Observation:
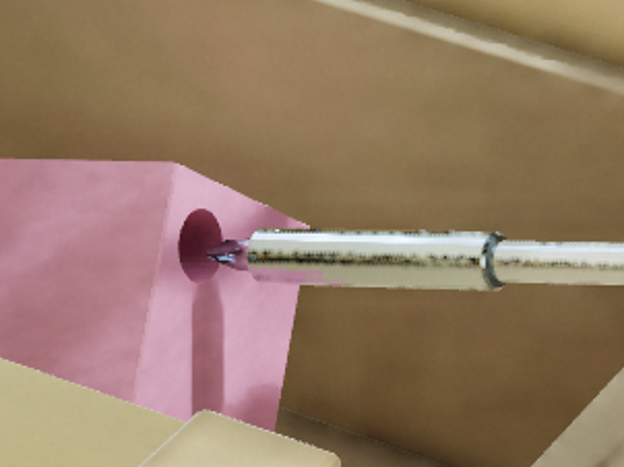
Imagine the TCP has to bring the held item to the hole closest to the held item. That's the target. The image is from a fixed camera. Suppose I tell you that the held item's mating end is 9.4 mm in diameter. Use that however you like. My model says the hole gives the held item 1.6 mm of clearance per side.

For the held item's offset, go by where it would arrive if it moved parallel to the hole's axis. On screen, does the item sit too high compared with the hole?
No
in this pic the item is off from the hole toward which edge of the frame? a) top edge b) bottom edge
b
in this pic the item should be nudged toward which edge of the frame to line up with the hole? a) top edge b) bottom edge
a
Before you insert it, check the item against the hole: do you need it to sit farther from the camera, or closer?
Closer
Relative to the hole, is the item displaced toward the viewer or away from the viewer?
Away from the viewer
